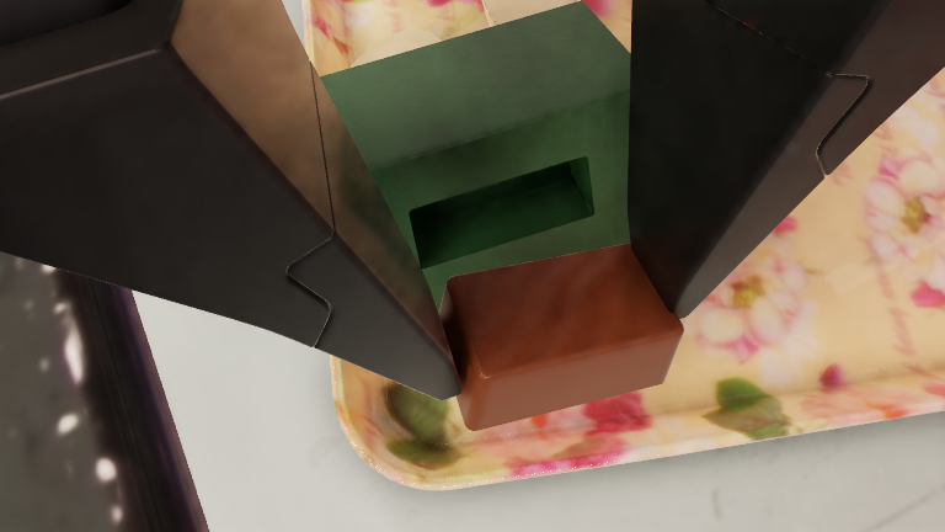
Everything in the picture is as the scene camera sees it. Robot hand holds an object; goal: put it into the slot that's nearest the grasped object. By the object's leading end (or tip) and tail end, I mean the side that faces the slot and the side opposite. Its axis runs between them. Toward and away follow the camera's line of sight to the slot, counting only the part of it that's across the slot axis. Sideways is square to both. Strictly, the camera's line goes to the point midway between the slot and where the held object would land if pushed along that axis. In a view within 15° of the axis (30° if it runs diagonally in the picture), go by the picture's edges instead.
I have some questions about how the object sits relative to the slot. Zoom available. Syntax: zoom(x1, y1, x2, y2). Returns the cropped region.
zoom(280, 70, 710, 500)
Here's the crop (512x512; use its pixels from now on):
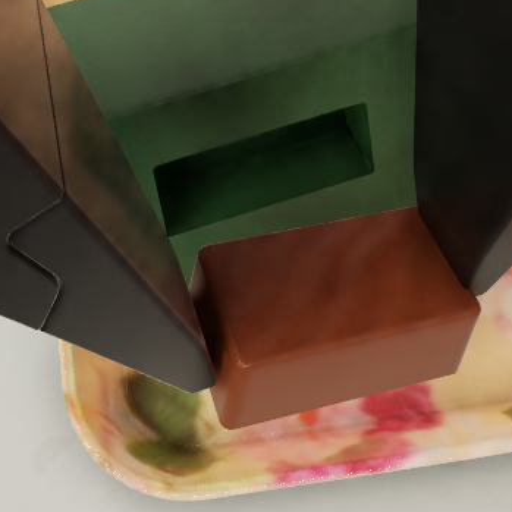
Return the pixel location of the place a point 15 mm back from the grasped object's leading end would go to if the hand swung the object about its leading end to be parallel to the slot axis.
[339, 330]
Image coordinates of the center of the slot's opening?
[266, 171]
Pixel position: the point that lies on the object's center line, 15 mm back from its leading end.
[340, 335]
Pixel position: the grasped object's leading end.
[301, 248]
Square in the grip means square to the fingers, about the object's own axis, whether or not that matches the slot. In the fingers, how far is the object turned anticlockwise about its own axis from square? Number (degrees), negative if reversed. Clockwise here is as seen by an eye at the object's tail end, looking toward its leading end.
-12.8
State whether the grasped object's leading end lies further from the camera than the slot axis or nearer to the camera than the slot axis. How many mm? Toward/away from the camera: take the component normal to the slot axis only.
0.3 mm nearer
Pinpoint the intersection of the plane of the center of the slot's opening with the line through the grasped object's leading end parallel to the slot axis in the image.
[265, 169]
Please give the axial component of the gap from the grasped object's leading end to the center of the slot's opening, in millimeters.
17.6
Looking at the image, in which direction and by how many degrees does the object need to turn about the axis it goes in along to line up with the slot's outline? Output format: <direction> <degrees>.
counterclockwise 12.3
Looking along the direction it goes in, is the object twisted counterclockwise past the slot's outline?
No.
